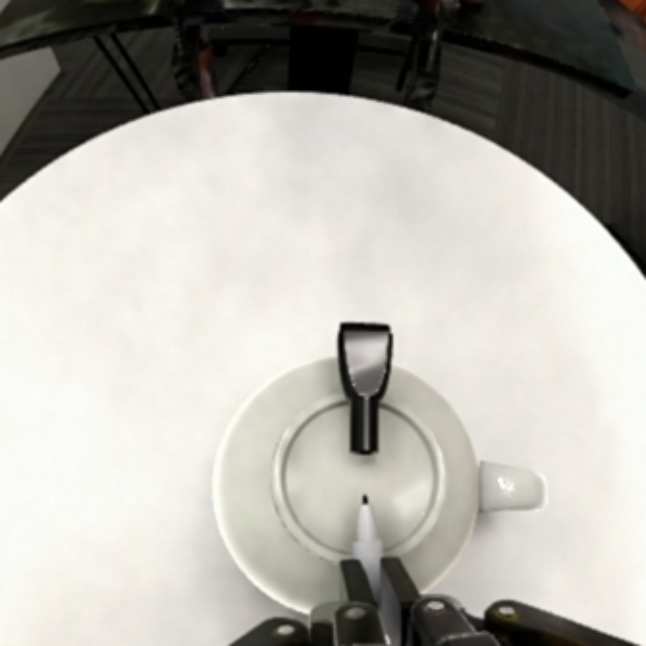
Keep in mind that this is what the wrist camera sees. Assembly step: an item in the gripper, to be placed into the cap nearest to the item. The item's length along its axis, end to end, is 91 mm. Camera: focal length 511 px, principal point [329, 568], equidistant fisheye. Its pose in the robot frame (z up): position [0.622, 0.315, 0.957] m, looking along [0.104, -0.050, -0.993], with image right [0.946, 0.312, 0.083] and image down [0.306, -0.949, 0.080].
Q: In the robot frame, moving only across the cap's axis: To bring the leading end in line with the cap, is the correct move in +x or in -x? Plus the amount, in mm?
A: +x, 0.2 mm
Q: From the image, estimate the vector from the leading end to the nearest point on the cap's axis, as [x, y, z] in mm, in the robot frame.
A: [0.2, 0.1, -3.0]
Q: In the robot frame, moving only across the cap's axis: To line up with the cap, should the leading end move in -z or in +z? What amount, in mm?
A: Can't tell exactly from this view: probably between 7.0 mm -z and 7.0 mm +z. A closer look or another angle would help.
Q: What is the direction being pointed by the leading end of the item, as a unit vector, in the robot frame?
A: [-0.37, 0.93, 0.06]
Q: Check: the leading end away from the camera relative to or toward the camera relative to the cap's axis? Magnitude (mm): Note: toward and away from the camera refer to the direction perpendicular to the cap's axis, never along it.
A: Can't tell exactly from this view: somewhere between 19.0 mm toward and 1.0 mm away. I'd look again from closer, or from another side.
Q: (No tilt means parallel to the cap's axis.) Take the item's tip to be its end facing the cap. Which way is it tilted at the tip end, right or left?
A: left
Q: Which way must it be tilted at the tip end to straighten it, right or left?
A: right
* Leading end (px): [364, 492]
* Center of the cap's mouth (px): [364, 453]
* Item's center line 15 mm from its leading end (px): [367, 537]
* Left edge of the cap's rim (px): [353, 452]
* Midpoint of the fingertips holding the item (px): [368, 584]
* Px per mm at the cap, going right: 2.9
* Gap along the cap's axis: 13.9 mm
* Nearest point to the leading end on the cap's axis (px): [363, 493]
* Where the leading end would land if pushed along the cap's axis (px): [365, 451]
